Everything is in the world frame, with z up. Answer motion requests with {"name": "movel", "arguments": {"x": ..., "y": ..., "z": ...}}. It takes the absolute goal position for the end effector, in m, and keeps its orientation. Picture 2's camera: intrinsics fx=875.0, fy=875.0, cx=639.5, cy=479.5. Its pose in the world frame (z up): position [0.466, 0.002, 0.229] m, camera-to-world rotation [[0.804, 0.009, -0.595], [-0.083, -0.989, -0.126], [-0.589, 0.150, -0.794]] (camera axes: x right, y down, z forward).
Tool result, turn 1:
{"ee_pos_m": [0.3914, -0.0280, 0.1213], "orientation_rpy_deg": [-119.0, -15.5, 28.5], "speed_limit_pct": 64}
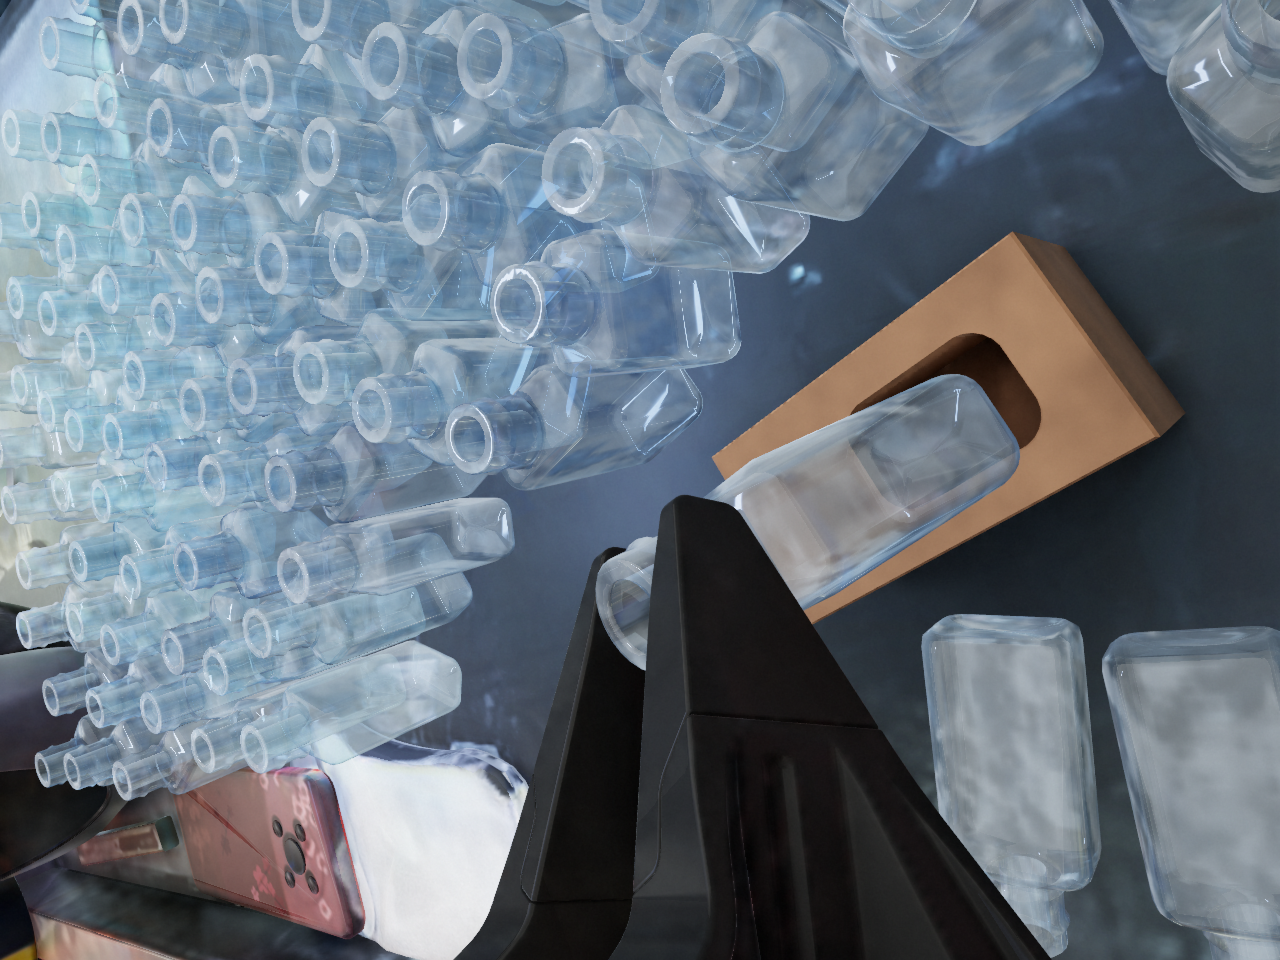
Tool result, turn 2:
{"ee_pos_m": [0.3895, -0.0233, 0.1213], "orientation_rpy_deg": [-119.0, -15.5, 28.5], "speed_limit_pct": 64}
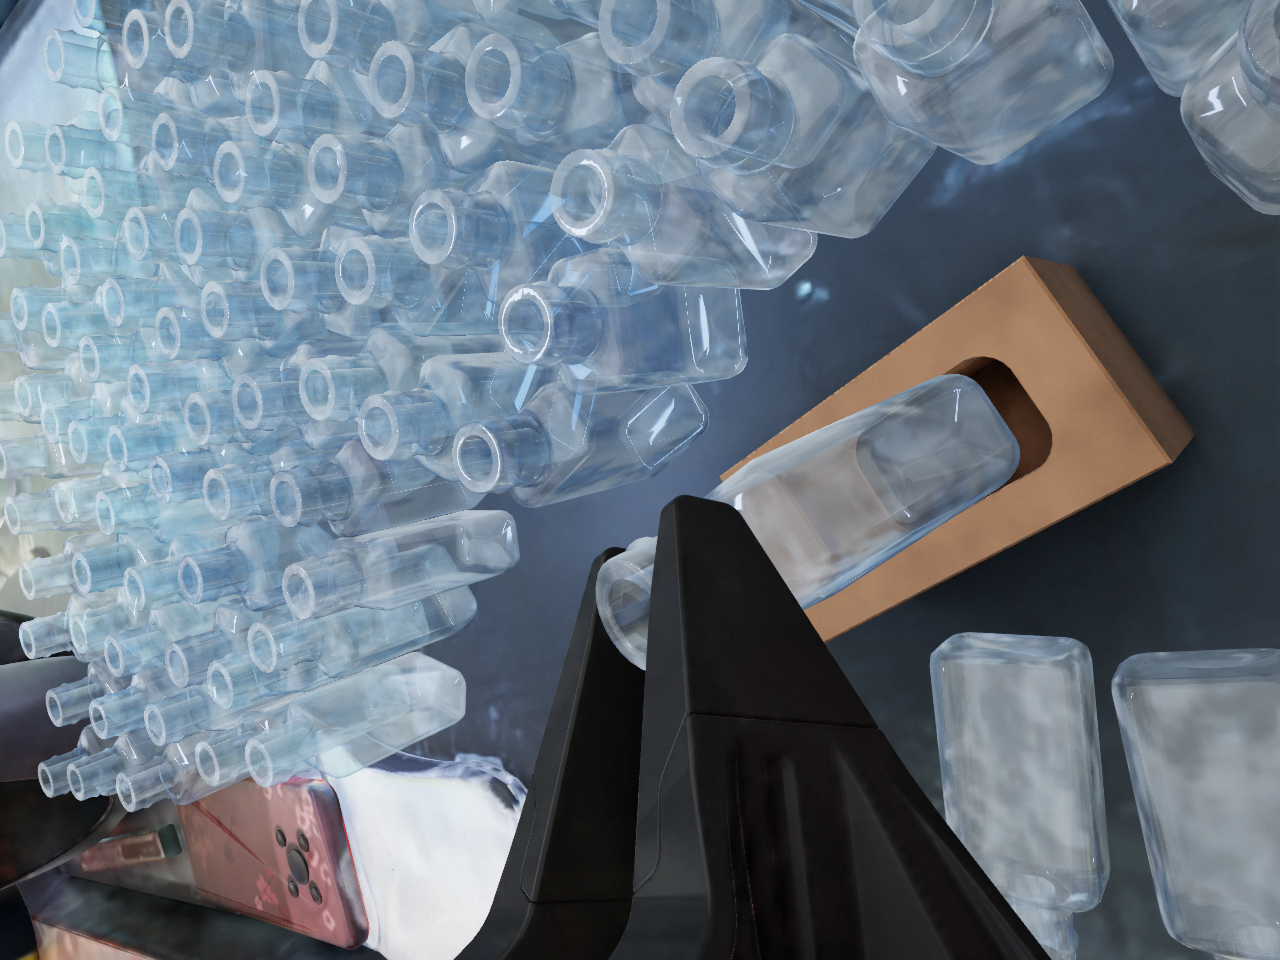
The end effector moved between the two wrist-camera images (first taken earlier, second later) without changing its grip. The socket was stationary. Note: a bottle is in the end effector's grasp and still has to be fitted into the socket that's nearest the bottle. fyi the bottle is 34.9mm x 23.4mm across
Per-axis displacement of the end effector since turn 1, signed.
[-0.0019, 0.0047, 0.0000]
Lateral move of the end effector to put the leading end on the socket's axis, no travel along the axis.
{"name": "movel", "arguments": {"x": 0.3899, "y": -0.0231, "z": 0.1213}}
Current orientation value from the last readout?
[-119.0, -15.5, 28.5]
